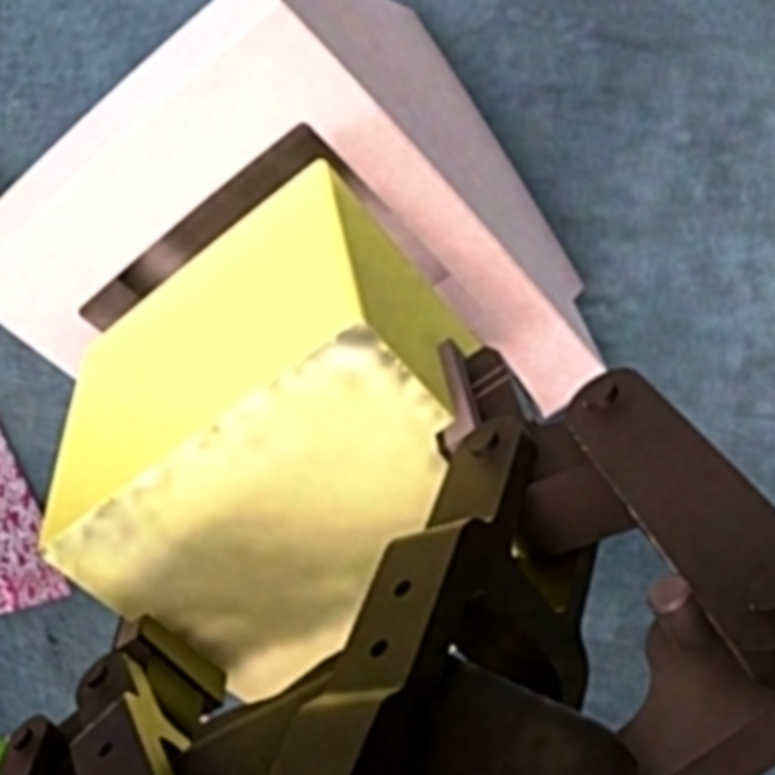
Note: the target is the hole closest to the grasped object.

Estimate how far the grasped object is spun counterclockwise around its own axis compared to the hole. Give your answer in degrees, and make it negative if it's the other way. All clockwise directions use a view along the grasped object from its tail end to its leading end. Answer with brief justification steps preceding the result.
Across its leading end, its midline runs from (185, 441) to (419, 271)
Matched to the hole, that would run from (188, 444) to (416, 267)
So it's rolled about 2° clockwise
Answer: -2
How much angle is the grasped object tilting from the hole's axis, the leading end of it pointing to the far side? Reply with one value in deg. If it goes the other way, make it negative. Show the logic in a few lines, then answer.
Leading end at (296, 360)
50 mm back along its center line: (312, 498)
If it were straight, that would be at (316, 522)
The difference has a component of 23.4 px to the near side
At about 3.49 px/mm, that's 23.4 / 3.49 = 6.7 mm
Its tail end leans asin(6.7 / 50) = 8° that way, so its leading end points to the far side
Answer: 8
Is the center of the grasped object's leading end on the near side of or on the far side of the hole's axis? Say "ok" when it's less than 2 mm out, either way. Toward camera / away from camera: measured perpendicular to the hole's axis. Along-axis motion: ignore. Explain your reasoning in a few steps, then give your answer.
Leading end at (296, 360), hole at (286, 313)
Gap along the axis ≈ 13.7 mm
Pushed straight in, it lands at (292, 324)
Its miss has a component of 11.3 px to the far side
Scale that way ≈ 3.33 px/mm
Offset = 11.3 / 3.33 = 3.4 mm
Answer: far side
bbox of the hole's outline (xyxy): [73, 118, 491, 464]
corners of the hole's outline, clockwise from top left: (73, 310), (303, 118), (491, 317), (274, 464)
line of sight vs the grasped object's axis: 31°
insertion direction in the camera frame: [-0.11, -0.63, 0.77]
